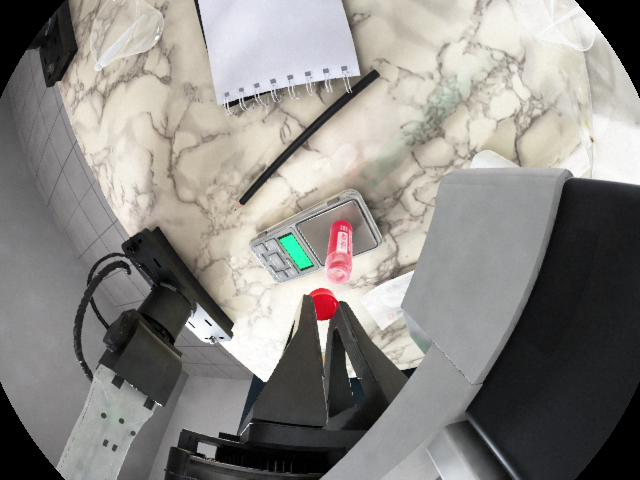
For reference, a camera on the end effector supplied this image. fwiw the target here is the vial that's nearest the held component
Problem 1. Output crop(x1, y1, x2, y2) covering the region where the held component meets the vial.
crop(260, 230, 360, 330)
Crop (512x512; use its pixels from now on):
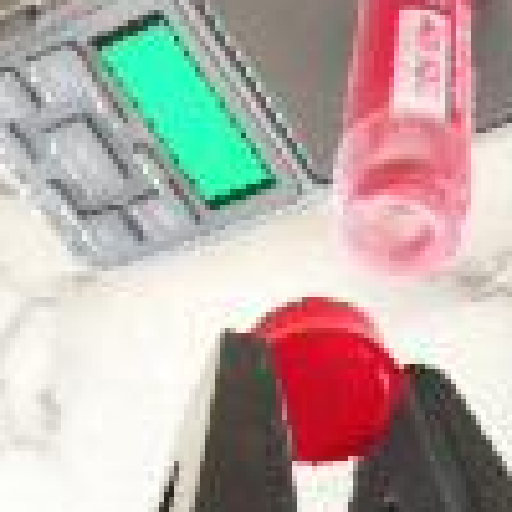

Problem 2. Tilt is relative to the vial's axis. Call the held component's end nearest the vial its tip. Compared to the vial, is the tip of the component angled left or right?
Left.

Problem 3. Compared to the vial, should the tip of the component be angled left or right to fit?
Right.

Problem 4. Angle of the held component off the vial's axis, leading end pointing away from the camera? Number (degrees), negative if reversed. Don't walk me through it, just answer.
14

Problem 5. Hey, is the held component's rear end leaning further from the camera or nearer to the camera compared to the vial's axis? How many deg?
14° nearer

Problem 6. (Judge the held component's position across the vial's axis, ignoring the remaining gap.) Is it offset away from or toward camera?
Toward

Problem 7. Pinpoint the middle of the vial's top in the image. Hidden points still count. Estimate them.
(399, 237)

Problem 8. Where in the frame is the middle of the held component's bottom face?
(313, 355)

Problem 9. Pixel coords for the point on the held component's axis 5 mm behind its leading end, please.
(317, 380)

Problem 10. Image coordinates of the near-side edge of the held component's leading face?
(315, 294)

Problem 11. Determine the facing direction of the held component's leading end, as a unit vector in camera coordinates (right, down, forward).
[-0.09, -0.34, 0.94]

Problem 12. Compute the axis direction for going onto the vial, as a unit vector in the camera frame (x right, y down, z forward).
[0.11, -0.54, 0.83]

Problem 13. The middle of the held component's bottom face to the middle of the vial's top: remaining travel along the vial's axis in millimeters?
23 mm

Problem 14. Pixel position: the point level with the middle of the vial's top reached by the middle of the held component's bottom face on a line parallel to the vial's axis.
(332, 220)
